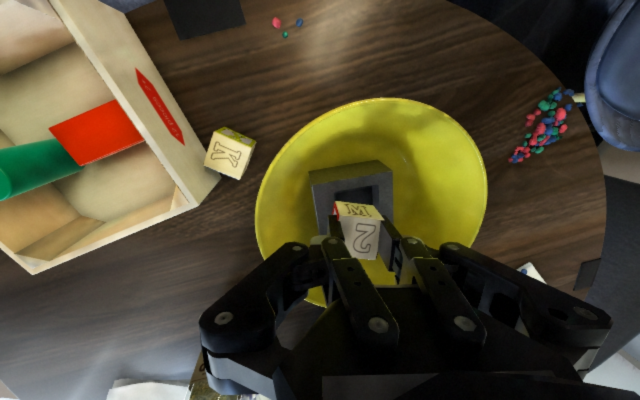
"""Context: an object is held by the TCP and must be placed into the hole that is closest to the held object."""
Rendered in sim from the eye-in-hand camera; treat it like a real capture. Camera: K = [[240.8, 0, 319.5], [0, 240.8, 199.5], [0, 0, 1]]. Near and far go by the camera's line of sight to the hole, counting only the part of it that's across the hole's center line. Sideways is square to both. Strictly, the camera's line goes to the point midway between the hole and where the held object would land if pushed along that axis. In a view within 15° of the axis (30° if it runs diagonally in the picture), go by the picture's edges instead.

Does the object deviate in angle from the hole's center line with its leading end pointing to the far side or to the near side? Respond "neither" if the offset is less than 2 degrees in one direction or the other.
far side

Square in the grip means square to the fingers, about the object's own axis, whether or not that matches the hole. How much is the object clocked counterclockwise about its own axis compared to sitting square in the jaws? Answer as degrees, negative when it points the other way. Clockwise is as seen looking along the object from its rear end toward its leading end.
-7

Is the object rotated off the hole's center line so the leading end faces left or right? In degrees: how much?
0 degrees
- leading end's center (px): (351, 220)
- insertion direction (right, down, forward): [-0.11, -0.40, 0.91]

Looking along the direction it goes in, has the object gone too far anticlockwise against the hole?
No

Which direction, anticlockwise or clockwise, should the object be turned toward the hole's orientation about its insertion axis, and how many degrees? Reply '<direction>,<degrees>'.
anticlockwise,16
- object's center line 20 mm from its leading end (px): (355, 231)
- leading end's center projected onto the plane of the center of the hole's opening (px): (346, 212)
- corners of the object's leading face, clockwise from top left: (334, 200), (374, 205), (367, 240), (328, 236)
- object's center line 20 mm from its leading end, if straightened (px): (357, 234)
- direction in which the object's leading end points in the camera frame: [-0.04, -0.28, 0.96]
